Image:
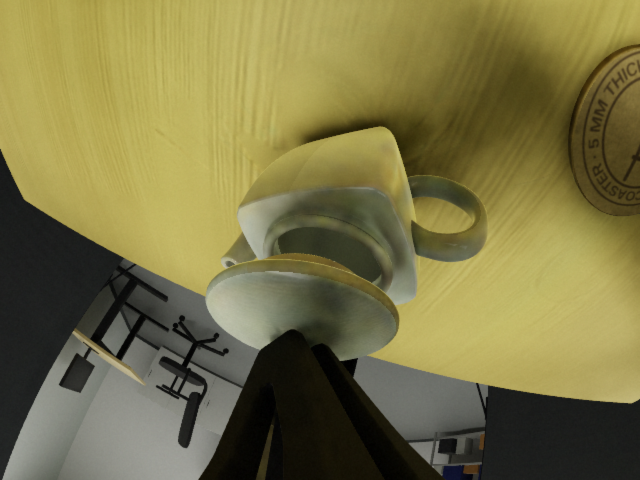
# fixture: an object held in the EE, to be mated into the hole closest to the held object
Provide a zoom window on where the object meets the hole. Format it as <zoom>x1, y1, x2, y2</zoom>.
<zoom>210, 80, 460, 330</zoom>
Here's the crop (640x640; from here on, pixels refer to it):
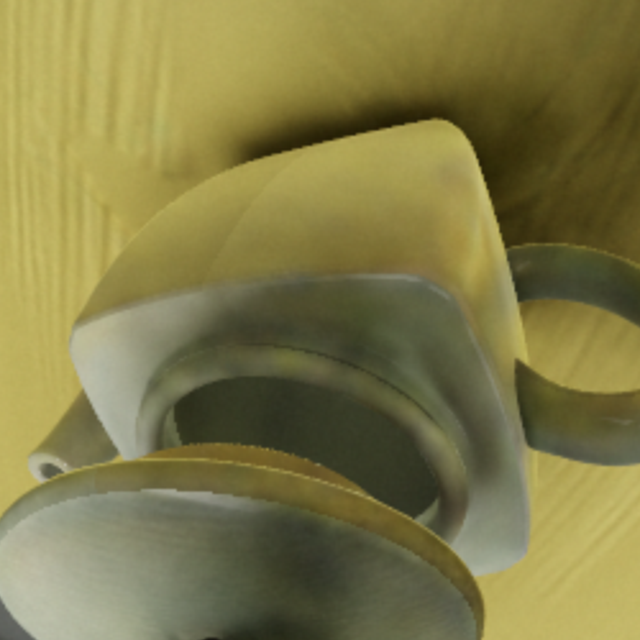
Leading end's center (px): (244, 540)
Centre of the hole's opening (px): (291, 490)
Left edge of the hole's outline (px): (153, 440)
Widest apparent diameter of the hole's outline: 296 px
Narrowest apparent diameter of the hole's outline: 180 px
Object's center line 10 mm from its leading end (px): (232, 614)
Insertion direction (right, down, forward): [0.27, -0.69, 0.67]
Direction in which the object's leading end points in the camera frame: [0.11, -0.73, 0.67]
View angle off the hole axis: 53°
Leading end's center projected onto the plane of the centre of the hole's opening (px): (277, 451)
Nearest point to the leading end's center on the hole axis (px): (262, 577)

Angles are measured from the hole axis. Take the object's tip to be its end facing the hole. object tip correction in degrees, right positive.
9

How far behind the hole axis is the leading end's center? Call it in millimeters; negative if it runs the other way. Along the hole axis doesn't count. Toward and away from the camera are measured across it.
-7

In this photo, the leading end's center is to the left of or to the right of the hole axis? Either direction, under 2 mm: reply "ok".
Left

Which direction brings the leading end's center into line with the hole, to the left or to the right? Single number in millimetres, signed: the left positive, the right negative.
-4
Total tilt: 9°
